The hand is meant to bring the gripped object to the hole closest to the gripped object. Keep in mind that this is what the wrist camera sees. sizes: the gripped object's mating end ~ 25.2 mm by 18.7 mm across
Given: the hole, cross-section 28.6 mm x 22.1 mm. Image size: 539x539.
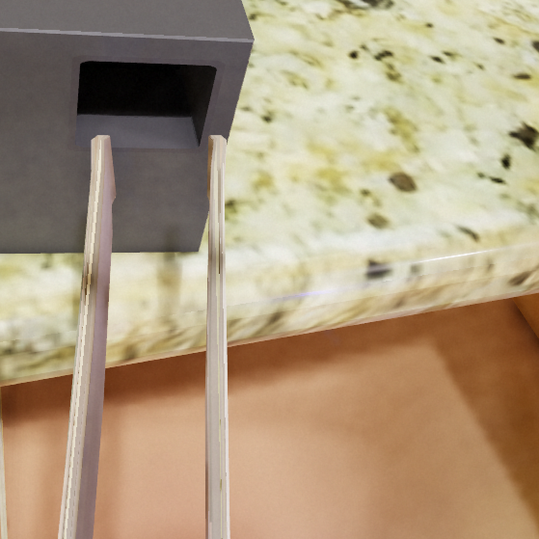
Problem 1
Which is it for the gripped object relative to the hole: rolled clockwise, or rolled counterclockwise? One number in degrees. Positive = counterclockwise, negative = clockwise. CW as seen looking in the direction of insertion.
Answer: 10
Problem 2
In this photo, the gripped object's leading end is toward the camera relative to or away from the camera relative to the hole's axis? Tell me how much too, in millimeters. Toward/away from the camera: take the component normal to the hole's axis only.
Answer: Toward, 4 mm
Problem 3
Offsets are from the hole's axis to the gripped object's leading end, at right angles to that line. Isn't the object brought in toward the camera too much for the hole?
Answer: Yes
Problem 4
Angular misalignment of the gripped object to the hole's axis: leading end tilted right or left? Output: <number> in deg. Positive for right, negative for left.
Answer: 10
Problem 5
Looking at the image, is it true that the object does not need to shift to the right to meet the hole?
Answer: Yes
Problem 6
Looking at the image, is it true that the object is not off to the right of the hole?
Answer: No
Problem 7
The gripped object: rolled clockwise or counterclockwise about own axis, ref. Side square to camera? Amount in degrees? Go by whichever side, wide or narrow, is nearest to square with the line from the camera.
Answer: Counterclockwise, 3 degrees
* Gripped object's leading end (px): (160, 167)
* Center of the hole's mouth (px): (143, 107)
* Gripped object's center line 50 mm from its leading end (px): (152, 386)
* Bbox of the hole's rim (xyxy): [74, 60, 217, 149]
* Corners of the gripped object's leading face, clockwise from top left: (92, 131), (225, 131), (221, 199), (101, 198)
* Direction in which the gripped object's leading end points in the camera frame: [0.02, -0.85, 0.52]
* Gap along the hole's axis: 23 mm
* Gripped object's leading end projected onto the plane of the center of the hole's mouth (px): (145, 91)
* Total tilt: 10 degrees
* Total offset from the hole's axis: 4 mm
